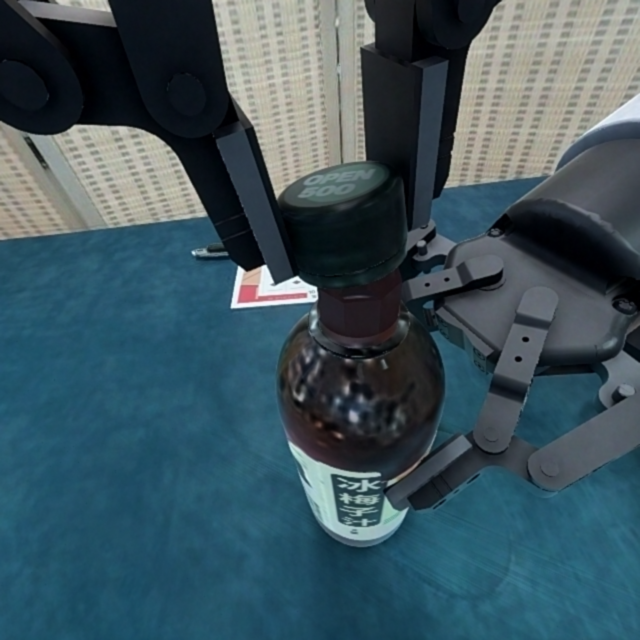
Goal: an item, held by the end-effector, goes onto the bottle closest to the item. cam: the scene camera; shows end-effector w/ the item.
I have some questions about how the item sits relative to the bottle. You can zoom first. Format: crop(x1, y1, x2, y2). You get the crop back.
crop(250, 140, 480, 370)
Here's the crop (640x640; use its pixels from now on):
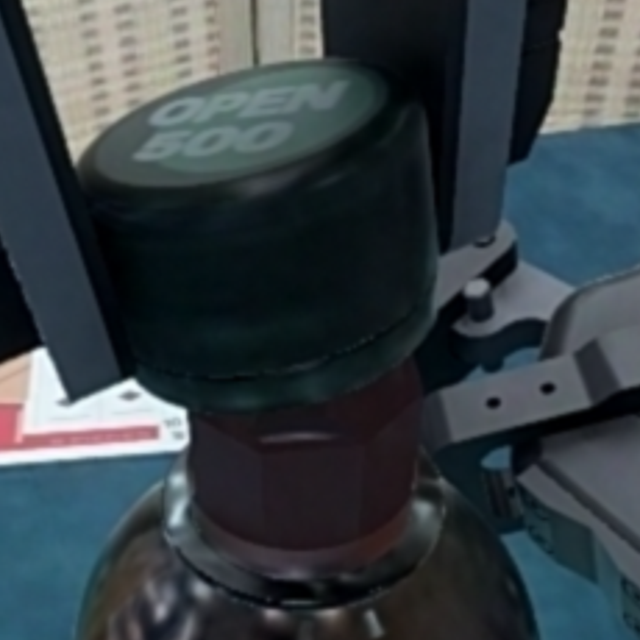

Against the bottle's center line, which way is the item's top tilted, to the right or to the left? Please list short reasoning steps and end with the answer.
Bottom at (277, 320)
10 mm back along its center line: (257, 221)
If it were straight, that would be at (274, 225)
The difference has a component of 17.8 px to the left
At about 11.59 px/mm, that's 17.8 / 11.59 = 1.5 mm
Its top leans asin(1.5 / 10) = 9° that way, so its bottom points to the right
Answer: Left

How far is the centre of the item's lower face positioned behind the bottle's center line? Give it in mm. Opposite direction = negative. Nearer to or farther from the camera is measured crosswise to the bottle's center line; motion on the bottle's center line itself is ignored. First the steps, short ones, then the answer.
Bottom at (277, 320), bottle at (298, 370)
Gap along the axis ≈ 7.0 mm
Pushed straight on, it lands at (279, 378)
Its miss has a component of 6.6 px toward the viewer
Scale that way ≈ 6.46 px/mm
Offset = 6.6 / 6.46 = 1.0 mm
Answer: -1.0

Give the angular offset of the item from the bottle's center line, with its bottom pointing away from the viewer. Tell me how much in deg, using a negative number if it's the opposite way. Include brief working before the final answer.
If it were straight, the item would be seen about 54° from end-on
It's seen about 60° from end-on
Its top leans 60 - 54 = 6° away from the viewer, so its bottom points toward the viewer
Answer: -6

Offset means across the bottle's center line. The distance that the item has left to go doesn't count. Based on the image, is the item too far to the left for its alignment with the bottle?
Yes

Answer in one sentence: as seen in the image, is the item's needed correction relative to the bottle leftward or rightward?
Its needed correction is rightward.
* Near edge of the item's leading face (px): (275, 414)
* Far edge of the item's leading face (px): (279, 247)
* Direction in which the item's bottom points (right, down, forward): [0.23, 0.74, 0.63]
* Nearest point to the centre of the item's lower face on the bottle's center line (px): (298, 312)
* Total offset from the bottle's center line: 2.2 mm
